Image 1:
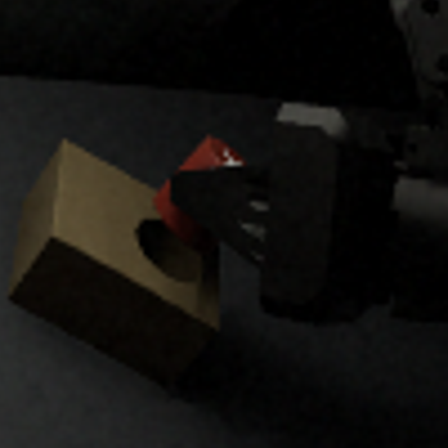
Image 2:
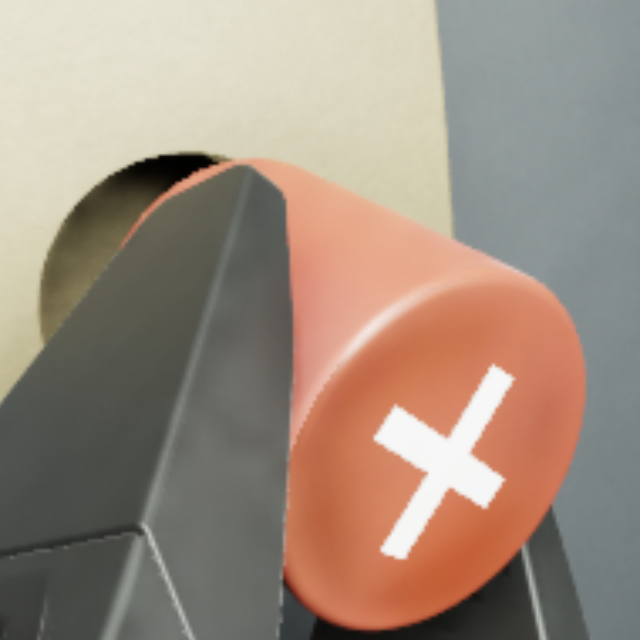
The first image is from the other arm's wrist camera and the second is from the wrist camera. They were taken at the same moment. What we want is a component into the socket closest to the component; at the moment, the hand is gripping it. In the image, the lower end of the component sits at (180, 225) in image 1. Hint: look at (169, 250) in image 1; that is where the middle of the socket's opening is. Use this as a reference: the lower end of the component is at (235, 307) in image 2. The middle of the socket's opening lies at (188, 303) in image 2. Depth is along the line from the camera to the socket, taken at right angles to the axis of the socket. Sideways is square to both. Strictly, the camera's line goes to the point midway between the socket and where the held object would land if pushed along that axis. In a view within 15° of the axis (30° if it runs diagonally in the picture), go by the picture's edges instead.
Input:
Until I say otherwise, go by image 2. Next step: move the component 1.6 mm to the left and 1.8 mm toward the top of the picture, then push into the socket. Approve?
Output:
No. That move goes the wrong way. Swing the component's back end 12.1 deg to the left and 8.9 deg toward the top of the picture, pivoting on its leading end. Move the component 1.6 mm to the left and 1.8 mm toward the bottom of the picture. Then guide it straight in.
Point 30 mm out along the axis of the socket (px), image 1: (210, 194)
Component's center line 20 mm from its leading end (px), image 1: (214, 187)
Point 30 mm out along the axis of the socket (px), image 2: (291, 384)
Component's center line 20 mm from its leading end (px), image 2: (359, 394)
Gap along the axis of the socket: 10.6 mm
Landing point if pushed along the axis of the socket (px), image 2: (203, 285)
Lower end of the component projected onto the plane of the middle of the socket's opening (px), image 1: (166, 245)
